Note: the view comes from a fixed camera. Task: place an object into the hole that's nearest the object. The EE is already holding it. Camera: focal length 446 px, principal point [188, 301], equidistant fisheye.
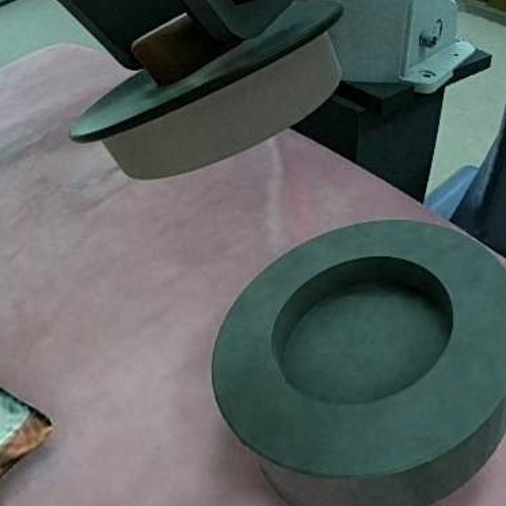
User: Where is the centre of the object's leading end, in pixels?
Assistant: [228, 112]

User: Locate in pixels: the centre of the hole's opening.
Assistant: [359, 321]

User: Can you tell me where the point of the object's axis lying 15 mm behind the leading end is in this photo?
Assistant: [194, 50]

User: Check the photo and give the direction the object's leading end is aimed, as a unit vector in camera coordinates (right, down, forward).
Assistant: [0.46, 0.68, 0.57]

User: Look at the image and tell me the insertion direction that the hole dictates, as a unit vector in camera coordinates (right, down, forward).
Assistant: [0.46, 0.67, 0.57]

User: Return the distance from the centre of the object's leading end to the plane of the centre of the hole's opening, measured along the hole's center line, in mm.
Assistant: 79.6

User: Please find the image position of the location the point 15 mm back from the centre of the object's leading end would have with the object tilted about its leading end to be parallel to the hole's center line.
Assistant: [194, 50]

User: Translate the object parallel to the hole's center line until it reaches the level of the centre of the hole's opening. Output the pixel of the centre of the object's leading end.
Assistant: [334, 348]

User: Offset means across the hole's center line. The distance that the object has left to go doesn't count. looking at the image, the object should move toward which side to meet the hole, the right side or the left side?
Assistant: the right side

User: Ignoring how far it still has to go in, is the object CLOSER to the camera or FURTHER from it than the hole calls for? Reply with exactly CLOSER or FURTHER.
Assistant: CLOSER

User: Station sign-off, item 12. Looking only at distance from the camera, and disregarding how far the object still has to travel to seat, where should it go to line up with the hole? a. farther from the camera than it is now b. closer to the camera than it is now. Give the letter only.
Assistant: a

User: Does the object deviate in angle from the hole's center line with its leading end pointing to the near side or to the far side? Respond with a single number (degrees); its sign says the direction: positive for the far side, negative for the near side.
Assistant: -1

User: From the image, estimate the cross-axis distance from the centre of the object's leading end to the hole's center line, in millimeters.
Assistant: 12.5
